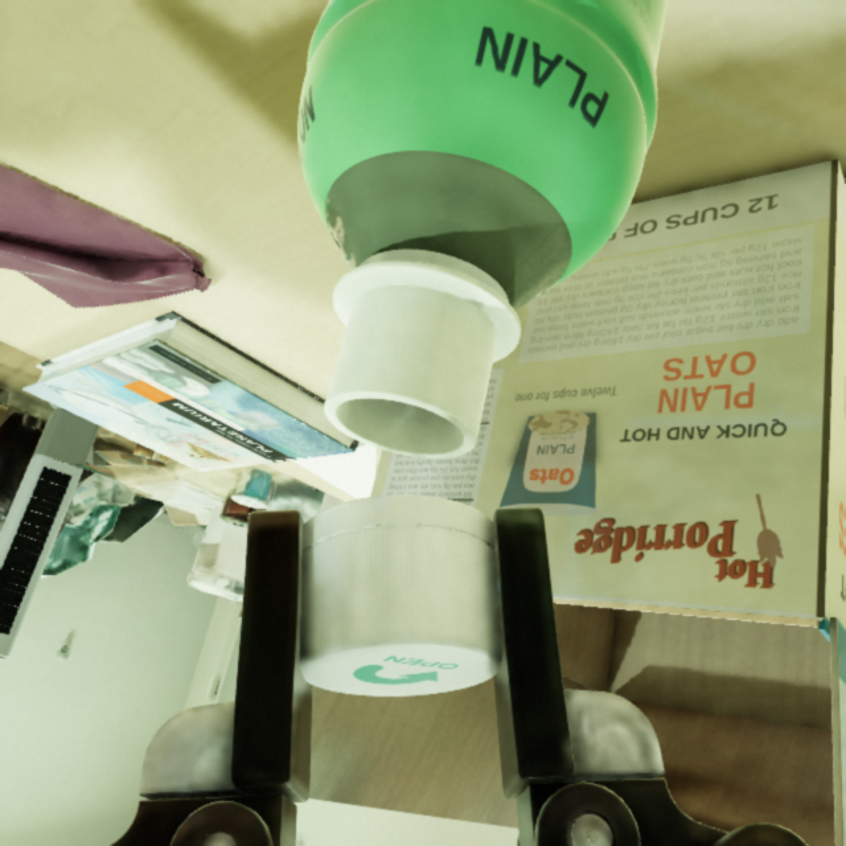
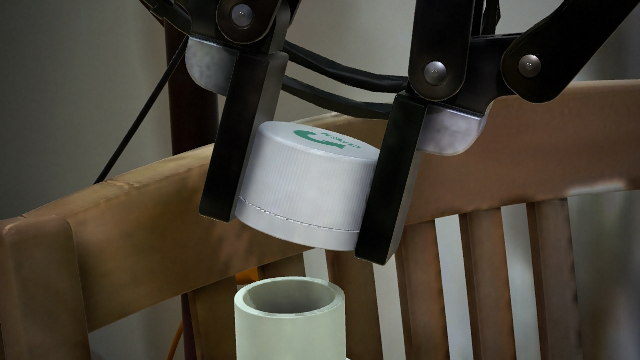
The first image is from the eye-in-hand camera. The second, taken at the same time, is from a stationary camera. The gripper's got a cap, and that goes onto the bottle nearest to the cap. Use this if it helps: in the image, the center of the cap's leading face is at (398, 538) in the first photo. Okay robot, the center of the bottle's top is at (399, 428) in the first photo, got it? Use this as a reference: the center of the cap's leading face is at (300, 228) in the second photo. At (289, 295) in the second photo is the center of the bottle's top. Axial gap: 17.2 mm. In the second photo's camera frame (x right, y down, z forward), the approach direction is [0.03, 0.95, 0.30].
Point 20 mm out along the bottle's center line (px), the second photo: (286, 212)
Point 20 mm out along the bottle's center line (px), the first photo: (370, 547)
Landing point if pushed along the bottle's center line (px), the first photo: (421, 437)
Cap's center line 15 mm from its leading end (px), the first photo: (400, 633)
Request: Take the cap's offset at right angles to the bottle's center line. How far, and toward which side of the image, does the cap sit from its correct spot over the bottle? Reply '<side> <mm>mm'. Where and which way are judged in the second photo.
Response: right 3mm
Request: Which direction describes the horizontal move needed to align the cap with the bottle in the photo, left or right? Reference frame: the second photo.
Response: Left
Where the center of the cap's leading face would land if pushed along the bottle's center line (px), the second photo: (302, 300)
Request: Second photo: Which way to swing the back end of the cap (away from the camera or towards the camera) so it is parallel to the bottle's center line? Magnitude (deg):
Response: 6 degrees towards
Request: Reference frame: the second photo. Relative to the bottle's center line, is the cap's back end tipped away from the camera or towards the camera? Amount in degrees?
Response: 6 degrees away
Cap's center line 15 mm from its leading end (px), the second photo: (316, 164)
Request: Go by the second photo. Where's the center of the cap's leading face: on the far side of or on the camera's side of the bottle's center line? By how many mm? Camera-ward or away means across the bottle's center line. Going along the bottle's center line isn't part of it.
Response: 3 mm to the camera's side
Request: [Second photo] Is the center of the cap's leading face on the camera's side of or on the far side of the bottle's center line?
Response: Camera's side
